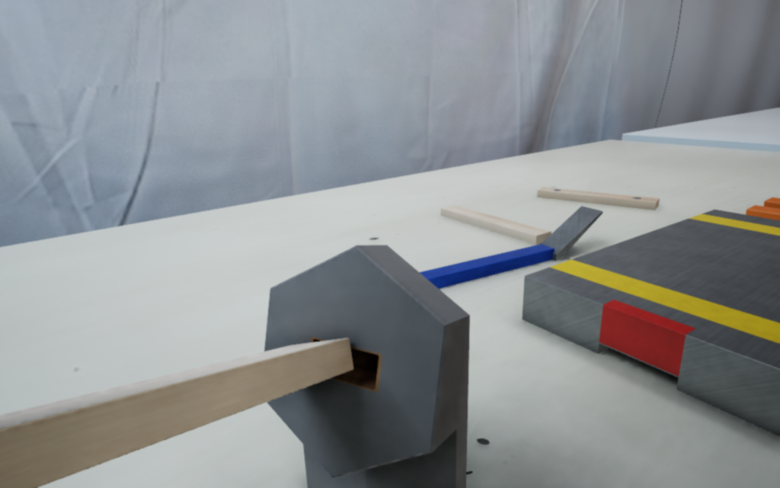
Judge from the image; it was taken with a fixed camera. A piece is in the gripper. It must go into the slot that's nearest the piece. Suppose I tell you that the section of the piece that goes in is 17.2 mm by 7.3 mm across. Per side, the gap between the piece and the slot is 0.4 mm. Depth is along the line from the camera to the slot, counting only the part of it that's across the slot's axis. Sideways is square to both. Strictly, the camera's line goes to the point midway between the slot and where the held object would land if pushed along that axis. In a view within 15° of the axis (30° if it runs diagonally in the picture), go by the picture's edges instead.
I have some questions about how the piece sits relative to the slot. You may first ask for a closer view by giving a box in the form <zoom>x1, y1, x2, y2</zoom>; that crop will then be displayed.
<zoom>60, 78, 470, 488</zoom>
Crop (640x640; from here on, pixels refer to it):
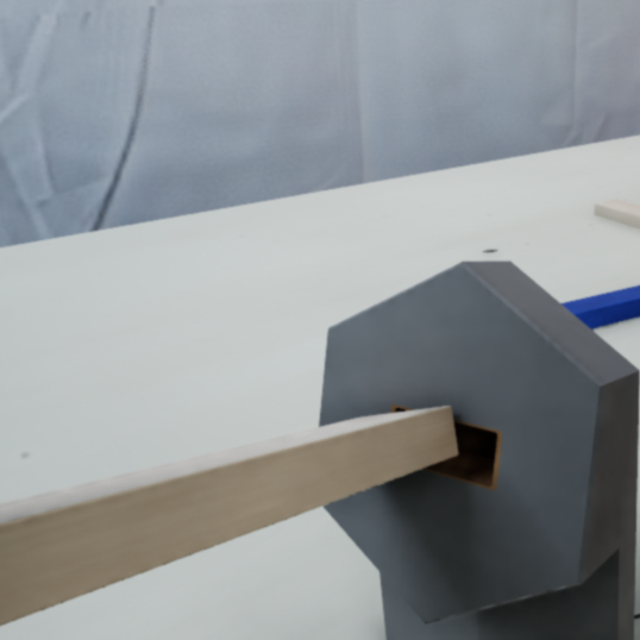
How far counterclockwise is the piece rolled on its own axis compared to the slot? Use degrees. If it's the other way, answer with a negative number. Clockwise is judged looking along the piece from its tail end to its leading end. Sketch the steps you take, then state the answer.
Across its leading end, its midline runs from (404,411) to (411,459)
Matched to the slot, that would run from (411,411) to (405,459)
So it's rolled about 18° counterclockwise
Answer: 18
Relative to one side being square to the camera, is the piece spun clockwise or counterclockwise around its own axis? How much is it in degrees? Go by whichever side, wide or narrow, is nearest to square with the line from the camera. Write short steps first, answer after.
Across its leading end, its midline runs from (404,411) to (411,459)
Square to the camera, that would run from (402,411) to (414,459)
So it's rolled about 8° clockwise
Answer: Clockwise, 8°
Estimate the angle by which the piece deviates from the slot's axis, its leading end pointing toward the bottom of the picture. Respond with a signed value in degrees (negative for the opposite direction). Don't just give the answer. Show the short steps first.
Leading end at (408,435)
50 mm back along its center line: (96,528)
If it were straight, that would be at (98,543)
The difference has a component of 14.7 px toward the top of the picture
At about 10.91 px/mm, that's 14.7 / 10.91 = 1.3 mm
Its tail end leans asin(1.3 / 50) = 1° that way, so its leading end points toward the bottom of the picture
Answer: 1
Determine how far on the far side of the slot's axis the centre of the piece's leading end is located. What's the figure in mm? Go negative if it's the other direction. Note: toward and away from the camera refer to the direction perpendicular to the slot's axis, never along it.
4.2
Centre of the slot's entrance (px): (442,445)
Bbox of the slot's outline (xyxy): [390, 407, 497, 487]
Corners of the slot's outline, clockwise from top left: (395,407), (497,432), (491,487), (390,458)
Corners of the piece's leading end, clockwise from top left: (360,416), (452,404), (460,455), (366,464)
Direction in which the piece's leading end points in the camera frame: [0.46, 0.03, 0.89]
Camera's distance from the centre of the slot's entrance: 12.0 cm
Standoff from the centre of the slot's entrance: 1.3 mm
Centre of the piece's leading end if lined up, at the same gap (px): (437,447)
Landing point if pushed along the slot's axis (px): (413,433)
